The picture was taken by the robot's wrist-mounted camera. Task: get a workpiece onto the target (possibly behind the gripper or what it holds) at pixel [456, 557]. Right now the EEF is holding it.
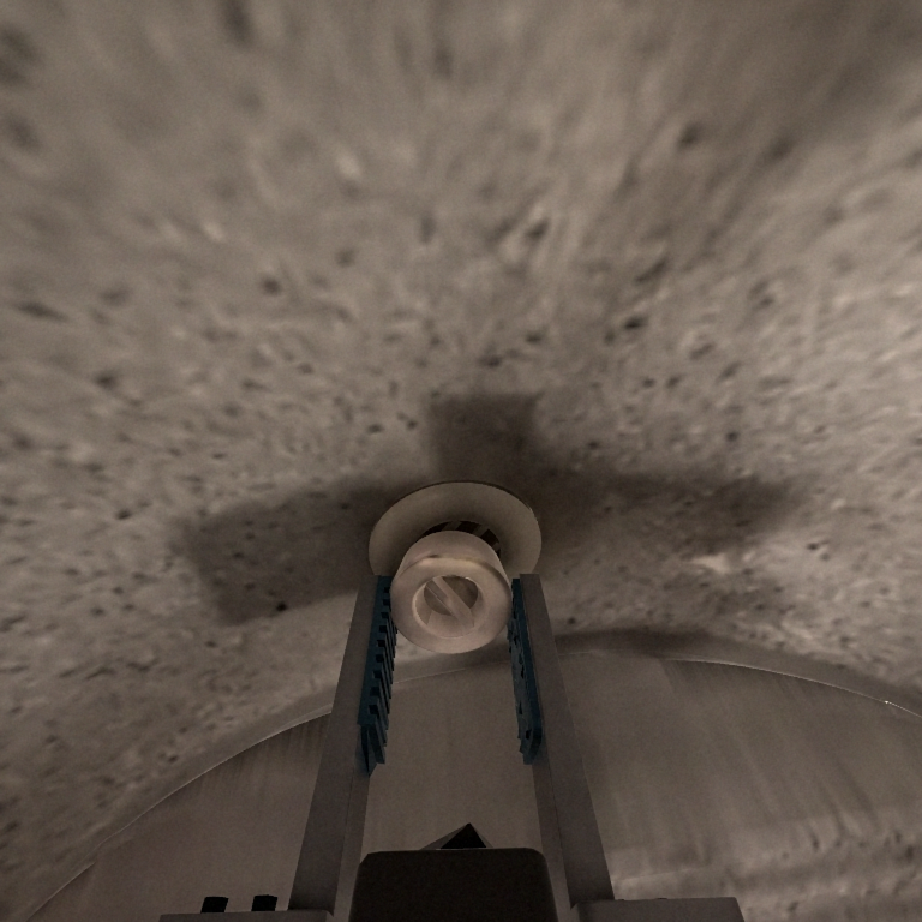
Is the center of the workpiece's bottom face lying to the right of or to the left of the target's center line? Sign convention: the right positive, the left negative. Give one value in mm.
-2.4

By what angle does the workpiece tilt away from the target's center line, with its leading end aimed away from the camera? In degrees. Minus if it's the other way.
11.2

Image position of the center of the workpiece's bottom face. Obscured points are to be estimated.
x=451, y=573

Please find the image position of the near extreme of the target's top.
x=450, y=491

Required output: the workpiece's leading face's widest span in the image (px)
101 px

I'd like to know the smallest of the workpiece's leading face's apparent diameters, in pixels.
85 px

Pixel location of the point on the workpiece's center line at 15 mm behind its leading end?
x=450, y=604

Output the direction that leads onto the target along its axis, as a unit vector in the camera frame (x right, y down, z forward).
[-0.09, -0.53, 0.84]

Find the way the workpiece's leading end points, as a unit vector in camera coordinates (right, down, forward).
[-0.02, -0.36, 0.93]

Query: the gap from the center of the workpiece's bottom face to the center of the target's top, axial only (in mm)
7.1 mm

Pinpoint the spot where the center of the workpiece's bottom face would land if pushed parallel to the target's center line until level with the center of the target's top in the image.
x=449, y=557
